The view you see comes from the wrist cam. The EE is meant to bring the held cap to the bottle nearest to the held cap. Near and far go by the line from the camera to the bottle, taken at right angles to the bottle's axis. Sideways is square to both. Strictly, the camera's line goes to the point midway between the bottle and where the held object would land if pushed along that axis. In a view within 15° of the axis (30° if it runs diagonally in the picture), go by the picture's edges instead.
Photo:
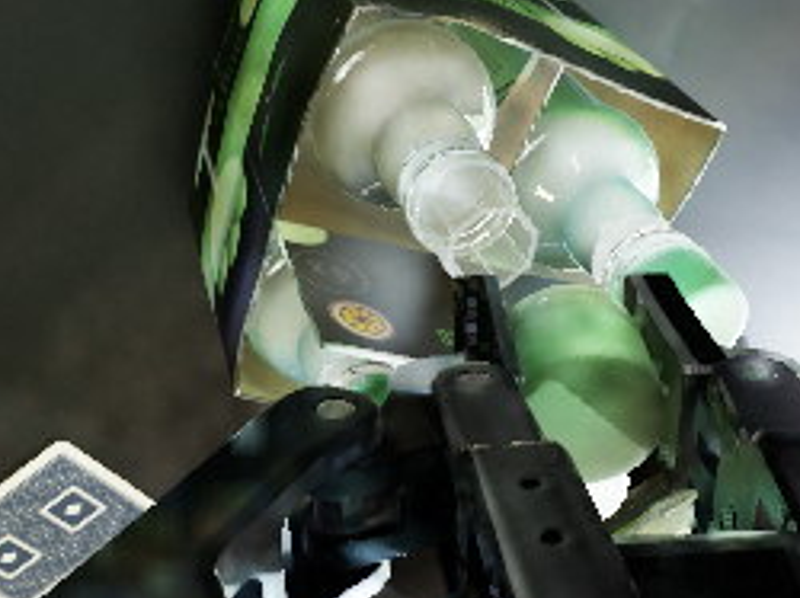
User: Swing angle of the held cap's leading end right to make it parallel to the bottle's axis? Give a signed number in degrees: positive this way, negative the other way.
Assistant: -9

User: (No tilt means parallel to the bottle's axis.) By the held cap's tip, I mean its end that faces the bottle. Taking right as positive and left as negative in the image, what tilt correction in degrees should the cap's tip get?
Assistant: -9°

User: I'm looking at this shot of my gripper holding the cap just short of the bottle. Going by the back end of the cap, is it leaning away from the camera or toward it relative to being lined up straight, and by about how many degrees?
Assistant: Toward the camera, 13°

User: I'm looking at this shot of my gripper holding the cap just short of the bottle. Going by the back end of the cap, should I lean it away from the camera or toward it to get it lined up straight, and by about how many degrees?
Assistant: Away from the camera, 13°
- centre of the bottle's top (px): (492, 250)
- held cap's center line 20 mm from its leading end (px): (584, 414)
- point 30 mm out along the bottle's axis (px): (548, 333)
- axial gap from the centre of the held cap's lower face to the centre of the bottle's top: 37.8 mm
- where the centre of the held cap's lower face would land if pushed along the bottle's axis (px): (489, 240)
